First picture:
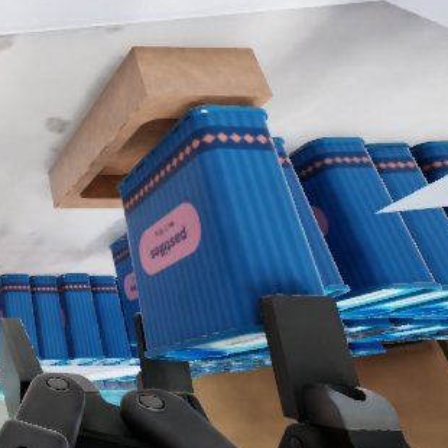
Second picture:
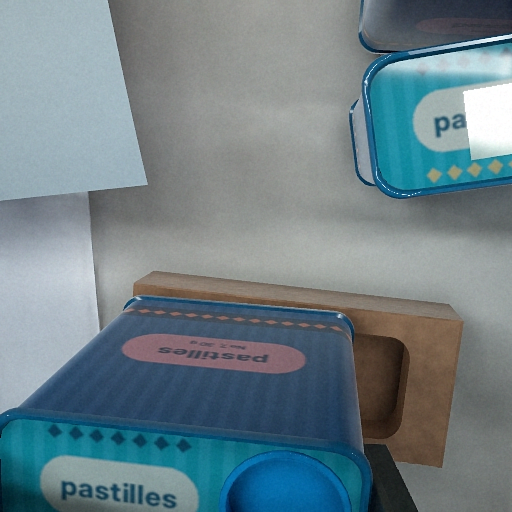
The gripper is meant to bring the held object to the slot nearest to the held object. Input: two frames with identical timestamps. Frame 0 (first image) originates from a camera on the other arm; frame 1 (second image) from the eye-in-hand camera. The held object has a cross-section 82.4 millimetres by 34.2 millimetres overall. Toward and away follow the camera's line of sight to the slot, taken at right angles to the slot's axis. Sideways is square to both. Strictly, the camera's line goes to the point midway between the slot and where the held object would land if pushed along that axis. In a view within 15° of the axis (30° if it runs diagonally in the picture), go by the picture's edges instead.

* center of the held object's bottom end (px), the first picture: (180, 154)
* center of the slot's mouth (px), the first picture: (141, 164)
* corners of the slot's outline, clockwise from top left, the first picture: (147, 117), (229, 118), (136, 198), (75, 198)
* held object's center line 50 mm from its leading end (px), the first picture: (203, 250)
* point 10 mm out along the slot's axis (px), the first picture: (145, 181)
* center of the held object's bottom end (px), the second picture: (235, 347)
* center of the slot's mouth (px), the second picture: (285, 376)
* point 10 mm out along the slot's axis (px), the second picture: (283, 385)
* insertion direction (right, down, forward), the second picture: [0.11, -0.14, 0.98]
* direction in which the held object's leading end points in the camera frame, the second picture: [0.11, -0.21, 0.97]
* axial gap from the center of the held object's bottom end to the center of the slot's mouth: 4.5 mm
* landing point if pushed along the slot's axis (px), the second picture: (237, 344)
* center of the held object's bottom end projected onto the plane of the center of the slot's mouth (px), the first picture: (178, 146)
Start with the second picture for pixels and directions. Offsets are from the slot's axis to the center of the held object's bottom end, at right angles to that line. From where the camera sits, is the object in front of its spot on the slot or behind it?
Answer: in front
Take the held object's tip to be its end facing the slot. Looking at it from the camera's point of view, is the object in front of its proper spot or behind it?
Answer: front
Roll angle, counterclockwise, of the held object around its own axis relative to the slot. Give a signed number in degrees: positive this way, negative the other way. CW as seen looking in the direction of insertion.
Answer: +2
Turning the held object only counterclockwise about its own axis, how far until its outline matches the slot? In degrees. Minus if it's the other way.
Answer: -2
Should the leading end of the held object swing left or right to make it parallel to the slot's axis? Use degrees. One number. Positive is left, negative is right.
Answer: -1
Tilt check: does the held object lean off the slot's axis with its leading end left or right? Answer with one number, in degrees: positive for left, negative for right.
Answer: +1
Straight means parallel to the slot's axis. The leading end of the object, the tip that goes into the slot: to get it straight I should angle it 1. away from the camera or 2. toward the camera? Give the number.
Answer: 1
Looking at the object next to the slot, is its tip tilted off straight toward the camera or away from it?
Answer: Its tip is tilted off toward the camera.
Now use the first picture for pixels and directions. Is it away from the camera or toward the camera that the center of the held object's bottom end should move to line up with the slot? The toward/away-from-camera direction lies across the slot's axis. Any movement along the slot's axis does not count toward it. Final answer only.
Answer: away
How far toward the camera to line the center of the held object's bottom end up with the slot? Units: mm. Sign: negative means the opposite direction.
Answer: -9.5
